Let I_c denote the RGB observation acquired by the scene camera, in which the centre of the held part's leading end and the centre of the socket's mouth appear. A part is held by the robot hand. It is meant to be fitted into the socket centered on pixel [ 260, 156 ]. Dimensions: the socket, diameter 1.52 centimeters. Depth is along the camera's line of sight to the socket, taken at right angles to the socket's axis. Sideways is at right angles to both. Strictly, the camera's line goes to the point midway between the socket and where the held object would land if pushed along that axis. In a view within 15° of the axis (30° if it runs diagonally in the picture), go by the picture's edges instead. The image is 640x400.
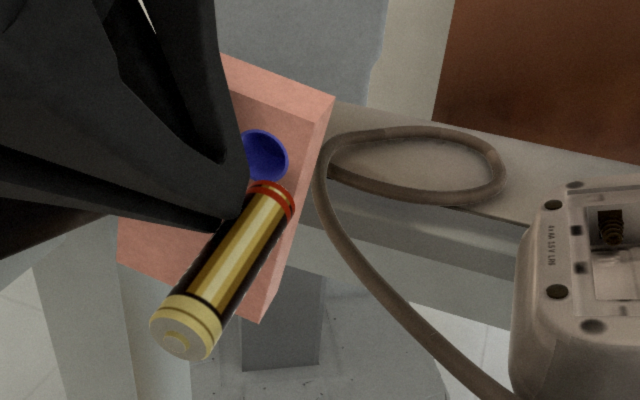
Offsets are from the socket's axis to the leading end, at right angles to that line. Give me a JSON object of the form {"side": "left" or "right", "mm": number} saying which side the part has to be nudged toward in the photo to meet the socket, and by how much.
{"side": "left", "mm": 9.9}
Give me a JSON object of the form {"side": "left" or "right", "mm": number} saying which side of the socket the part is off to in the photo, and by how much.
{"side": "right", "mm": 9.9}
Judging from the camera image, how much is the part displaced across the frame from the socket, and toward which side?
9.9 mm toward the right
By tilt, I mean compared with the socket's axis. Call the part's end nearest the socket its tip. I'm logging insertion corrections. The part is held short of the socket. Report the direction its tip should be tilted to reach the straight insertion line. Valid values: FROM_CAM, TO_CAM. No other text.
FROM_CAM
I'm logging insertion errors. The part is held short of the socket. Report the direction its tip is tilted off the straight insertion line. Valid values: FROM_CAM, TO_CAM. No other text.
TO_CAM
